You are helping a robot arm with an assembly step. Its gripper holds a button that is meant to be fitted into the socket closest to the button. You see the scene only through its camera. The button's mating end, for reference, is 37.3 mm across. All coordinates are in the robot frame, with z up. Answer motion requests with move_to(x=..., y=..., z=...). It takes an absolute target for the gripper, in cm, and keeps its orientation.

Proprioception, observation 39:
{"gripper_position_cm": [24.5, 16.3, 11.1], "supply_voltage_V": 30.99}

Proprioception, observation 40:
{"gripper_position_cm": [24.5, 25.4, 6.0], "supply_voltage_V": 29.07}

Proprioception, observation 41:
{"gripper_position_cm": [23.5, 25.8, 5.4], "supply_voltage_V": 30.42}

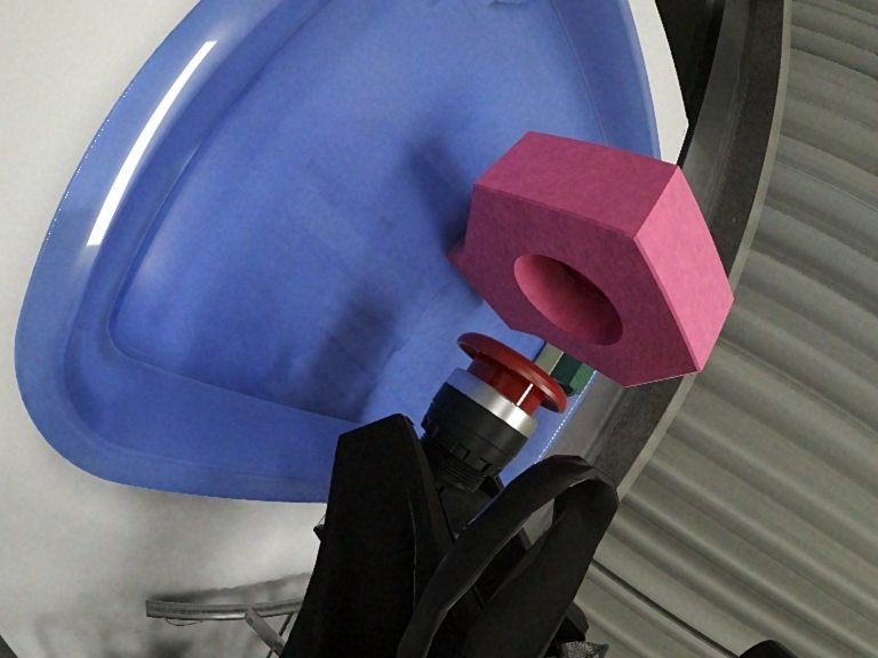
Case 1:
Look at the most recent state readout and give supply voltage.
30.42 V

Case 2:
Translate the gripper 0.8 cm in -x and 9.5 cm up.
move_to(x=22.7, y=25.8, z=14.9)

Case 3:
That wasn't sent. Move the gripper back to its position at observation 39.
move_to(x=24.5, y=16.3, z=11.1)
